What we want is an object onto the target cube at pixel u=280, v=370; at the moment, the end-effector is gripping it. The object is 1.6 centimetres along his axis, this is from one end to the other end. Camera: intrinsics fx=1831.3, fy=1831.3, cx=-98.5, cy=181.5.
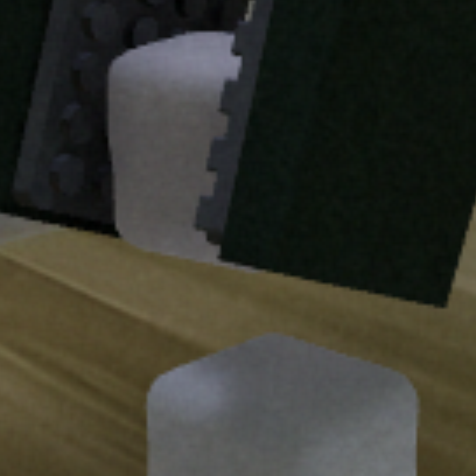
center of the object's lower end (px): (233, 246)
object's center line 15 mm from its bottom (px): (224, 62)
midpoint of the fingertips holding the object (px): (206, 209)
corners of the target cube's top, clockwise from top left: (142, 370), (275, 321), (421, 369), (285, 426)
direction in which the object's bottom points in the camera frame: [0.09, 0.96, 0.27]
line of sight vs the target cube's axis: 68°
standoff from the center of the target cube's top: 8.3 mm
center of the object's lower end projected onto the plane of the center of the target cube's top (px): (234, 344)
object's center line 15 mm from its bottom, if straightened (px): (230, 62)
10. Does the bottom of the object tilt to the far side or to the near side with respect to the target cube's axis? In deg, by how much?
0°
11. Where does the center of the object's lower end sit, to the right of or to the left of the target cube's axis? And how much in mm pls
left, 3.5 mm
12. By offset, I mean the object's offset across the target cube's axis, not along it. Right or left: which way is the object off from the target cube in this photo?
It's off to the left.
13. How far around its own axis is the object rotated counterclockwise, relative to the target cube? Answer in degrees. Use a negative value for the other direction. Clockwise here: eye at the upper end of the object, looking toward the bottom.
7
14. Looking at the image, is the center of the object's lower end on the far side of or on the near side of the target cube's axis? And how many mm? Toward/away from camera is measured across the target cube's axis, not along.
far side, 5.3 mm
